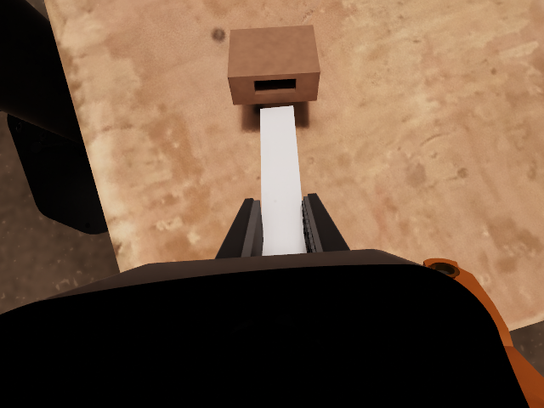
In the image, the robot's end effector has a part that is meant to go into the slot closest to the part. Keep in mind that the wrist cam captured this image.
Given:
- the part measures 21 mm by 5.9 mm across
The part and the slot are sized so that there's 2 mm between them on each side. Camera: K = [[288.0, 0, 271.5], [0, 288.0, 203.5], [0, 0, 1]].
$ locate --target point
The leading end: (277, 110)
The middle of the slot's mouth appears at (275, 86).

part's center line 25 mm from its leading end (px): (278, 140)
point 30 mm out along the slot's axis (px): (277, 124)
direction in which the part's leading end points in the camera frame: [-0.03, -0.88, 0.48]
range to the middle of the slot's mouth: 18.7 cm
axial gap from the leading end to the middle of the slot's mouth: 4.5 mm
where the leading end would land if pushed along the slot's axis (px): (276, 105)
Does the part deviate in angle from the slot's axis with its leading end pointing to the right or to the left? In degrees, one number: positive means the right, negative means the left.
-0.1
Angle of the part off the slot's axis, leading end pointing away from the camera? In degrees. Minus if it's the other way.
1.1
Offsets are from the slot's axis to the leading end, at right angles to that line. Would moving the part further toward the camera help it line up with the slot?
Yes
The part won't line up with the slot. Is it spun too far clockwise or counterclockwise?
It's spun 3.2° too far counterclockwise.
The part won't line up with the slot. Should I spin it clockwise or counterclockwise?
Spin it 3.2° clockwise.
